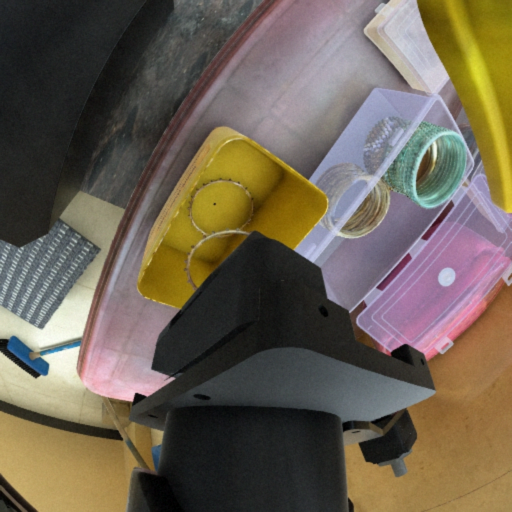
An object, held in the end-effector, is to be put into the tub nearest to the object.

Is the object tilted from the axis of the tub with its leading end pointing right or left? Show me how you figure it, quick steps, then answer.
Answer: Leading end at (230, 268)
10 mm back along its center line: (231, 278)
If it were straight, that would be at (233, 279)
The difference has a component of 1.8 px left
At about 1.7 px/mm, that's 1.8 / 1.7 = 1.1 mm
Its tail end leans asin(1.1 / 10) = 6° that way, so its leading end points right
Final answer: Right

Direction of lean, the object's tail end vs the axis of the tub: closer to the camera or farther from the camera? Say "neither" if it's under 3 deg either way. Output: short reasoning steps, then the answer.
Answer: Leading end at (230, 268)
10 mm back along its center line: (231, 278)
If it were straight, that would be at (233, 279)
The difference has a component of 1.2 px closer to the camera
At about 1.23 px/mm, that's 1.2 / 1.23 = 1.0 mm
Its tail end leans asin(1.0 / 10) = 6° that way, so its leading end points farther from the camera
Final answer: Closer

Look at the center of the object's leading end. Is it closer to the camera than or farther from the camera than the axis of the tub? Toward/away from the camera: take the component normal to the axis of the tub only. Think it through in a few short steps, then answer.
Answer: Leading end at (230, 268), tub at (228, 248)
Gap along the axis ≈ 11.2 mm
Pushed straight in, it lands at (227, 257)
Its miss has a component of 8.7 px farther from the camera
Scale that way ≈ 1.23 px/mm
Offset = 8.7 / 1.23 = 7.1 mm
Final answer: Farther

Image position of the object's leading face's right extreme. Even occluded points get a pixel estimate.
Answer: (276, 258)

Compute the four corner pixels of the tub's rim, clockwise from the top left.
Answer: (233, 129), (332, 202), (227, 321), (133, 292)

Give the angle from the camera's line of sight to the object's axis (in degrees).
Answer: 37

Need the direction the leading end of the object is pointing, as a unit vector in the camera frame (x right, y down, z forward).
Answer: [-0.14, -0.55, 0.82]

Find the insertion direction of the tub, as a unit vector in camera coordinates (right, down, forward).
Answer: [-0.25, -0.60, 0.76]

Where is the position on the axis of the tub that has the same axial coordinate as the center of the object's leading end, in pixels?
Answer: (231, 259)

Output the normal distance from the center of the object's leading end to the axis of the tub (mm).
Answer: 7.5
